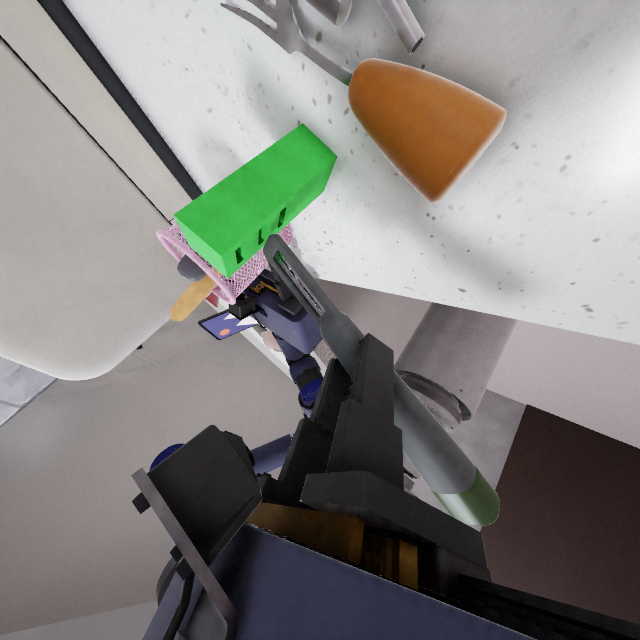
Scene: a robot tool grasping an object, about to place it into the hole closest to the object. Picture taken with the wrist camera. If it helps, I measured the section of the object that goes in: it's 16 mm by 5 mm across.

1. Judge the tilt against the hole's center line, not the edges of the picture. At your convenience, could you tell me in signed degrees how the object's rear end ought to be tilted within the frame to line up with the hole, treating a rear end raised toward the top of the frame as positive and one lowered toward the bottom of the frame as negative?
+10°
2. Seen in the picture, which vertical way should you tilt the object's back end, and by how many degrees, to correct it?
Up, 10°
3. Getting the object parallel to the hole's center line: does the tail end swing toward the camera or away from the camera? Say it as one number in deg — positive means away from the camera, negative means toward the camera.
+13
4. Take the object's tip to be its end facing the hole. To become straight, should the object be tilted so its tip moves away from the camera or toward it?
It should be tilted so its tip moves toward the camera.
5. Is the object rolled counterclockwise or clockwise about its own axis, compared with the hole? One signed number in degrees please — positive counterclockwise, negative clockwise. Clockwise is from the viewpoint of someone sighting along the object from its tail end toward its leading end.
-27
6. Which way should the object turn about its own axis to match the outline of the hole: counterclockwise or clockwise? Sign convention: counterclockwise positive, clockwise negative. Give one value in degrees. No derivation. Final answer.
+27
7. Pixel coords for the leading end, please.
(268, 241)
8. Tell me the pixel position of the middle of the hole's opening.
(261, 235)
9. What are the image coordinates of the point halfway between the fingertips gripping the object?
(358, 356)
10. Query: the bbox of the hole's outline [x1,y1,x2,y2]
[258, 224, 265, 246]
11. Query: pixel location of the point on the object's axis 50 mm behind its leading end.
(321, 309)
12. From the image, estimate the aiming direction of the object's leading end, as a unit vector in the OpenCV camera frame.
[-0.61, -0.79, 0.12]
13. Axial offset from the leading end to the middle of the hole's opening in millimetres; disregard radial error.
4.9 mm
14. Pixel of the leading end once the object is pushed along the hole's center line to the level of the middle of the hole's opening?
(261, 235)
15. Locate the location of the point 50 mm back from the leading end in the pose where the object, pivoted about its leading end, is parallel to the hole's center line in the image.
(333, 298)
